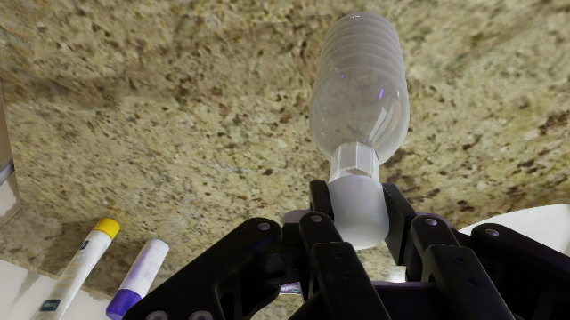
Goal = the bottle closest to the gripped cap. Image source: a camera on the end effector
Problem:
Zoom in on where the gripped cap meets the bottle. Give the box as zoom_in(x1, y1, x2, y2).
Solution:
zoom_in(290, 130, 420, 260)
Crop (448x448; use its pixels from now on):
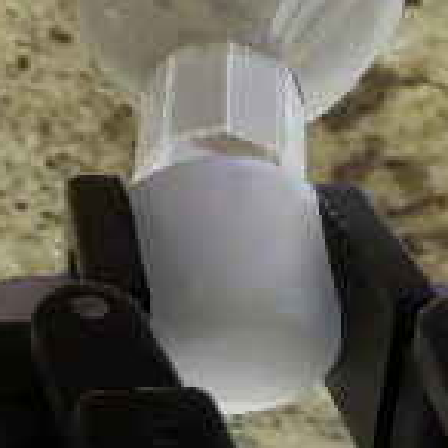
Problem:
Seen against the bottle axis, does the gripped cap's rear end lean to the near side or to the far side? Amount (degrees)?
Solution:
Far side, 6 degrees
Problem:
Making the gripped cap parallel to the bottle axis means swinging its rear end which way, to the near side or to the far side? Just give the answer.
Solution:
Near side
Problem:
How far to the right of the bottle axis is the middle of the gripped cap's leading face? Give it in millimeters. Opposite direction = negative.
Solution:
-0.3
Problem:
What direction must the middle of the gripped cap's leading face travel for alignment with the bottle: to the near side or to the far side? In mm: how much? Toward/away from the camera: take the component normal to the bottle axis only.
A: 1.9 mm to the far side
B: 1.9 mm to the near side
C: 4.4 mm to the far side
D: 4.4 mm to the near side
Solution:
B
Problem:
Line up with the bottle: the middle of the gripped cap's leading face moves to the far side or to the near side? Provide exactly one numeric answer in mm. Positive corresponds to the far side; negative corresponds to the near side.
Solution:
-1.9
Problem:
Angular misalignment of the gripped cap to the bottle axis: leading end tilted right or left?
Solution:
Left
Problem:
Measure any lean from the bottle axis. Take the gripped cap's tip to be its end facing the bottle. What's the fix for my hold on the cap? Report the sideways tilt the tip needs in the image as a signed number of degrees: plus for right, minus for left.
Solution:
9°
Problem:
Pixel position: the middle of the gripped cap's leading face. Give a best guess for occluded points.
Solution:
x=213, y=222
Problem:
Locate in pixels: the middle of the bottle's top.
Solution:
x=217, y=188
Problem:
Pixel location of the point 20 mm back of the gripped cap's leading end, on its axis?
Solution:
x=232, y=349
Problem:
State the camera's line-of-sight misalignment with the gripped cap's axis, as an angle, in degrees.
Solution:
53 degrees
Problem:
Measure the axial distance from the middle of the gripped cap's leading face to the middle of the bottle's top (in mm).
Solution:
4.8 mm
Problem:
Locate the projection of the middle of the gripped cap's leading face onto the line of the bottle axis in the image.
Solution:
x=216, y=213
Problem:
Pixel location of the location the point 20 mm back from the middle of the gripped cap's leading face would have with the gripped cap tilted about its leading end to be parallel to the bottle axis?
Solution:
x=206, y=338
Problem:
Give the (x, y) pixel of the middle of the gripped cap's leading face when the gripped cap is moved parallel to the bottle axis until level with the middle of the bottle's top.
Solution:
x=215, y=197
